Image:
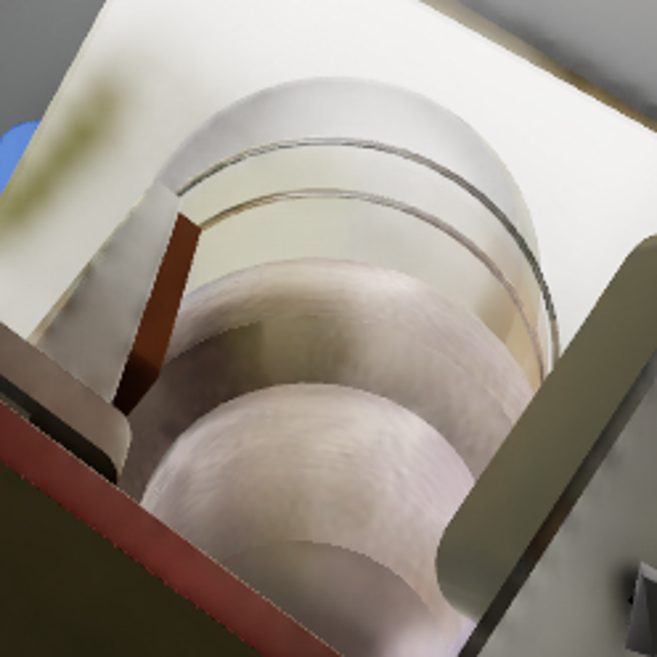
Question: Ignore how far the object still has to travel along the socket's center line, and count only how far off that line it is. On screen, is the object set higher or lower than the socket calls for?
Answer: lower
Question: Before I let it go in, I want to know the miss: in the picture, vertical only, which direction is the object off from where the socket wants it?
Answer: Down
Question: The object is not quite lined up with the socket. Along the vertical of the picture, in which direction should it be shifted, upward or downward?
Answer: Upward
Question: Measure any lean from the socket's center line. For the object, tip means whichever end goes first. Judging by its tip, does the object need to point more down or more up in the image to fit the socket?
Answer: down
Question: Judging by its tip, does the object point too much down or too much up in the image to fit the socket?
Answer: up
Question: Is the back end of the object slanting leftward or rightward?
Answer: It slants leftward.
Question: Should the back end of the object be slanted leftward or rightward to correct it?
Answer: It should be slanted rightward.
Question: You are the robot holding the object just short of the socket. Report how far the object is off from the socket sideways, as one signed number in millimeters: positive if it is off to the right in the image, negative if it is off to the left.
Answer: -2.6 mm
